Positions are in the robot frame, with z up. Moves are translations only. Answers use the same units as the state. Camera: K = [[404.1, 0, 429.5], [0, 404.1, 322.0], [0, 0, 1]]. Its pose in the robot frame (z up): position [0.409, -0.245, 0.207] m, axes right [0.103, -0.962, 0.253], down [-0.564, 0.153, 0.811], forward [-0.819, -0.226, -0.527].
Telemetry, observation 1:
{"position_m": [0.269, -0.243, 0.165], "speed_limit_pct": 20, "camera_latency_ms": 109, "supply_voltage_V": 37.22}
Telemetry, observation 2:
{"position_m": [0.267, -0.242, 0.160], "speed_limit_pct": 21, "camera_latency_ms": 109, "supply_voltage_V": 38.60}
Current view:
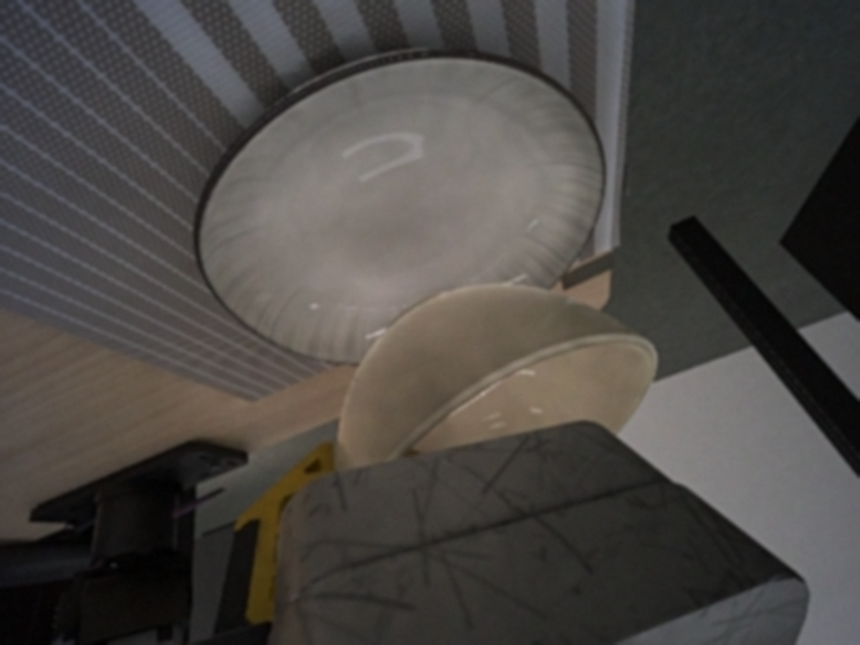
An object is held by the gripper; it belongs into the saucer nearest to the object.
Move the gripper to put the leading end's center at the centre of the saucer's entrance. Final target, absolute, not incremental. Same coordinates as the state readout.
[0.281, -0.242, 0.126]
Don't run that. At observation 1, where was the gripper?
[0.269, -0.243, 0.165]
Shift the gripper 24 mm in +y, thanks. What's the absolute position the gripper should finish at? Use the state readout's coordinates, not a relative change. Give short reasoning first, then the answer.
Now at [0.267, -0.242, 0.160]
Move by [0.000, 0.024, 0.000]
x: 0.267 + 0.000 = 0.267
y: -0.242 + 0.024 = -0.218
z: 0.160 + 0.000 = 0.160
Answer: [0.267, -0.218, 0.160]
